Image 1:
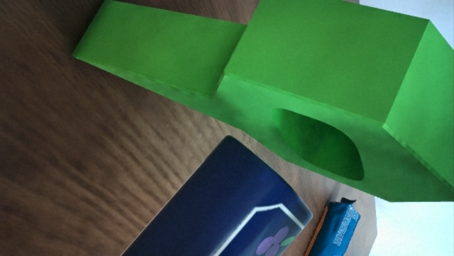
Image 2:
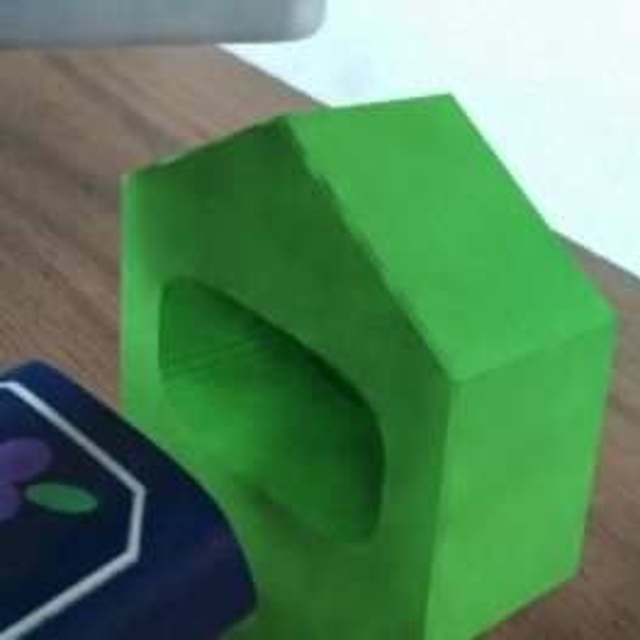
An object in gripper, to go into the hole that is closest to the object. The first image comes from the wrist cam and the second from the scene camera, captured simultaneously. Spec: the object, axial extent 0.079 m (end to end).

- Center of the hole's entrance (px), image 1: (320, 148)
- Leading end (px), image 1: (274, 177)
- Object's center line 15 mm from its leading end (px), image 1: (234, 224)
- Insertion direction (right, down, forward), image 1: [0.44, -0.87, 0.20]
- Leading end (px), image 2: (142, 478)
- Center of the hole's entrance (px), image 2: (261, 405)
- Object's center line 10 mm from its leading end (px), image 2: (47, 536)
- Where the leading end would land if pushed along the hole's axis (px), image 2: (243, 441)
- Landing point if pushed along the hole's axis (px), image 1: (294, 135)
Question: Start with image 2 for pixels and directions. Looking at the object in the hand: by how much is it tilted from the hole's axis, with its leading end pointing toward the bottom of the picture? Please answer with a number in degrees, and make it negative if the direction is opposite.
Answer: -12.7
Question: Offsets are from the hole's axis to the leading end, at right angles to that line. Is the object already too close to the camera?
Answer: No
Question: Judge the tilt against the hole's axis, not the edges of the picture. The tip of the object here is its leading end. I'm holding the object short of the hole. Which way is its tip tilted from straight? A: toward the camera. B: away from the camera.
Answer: A
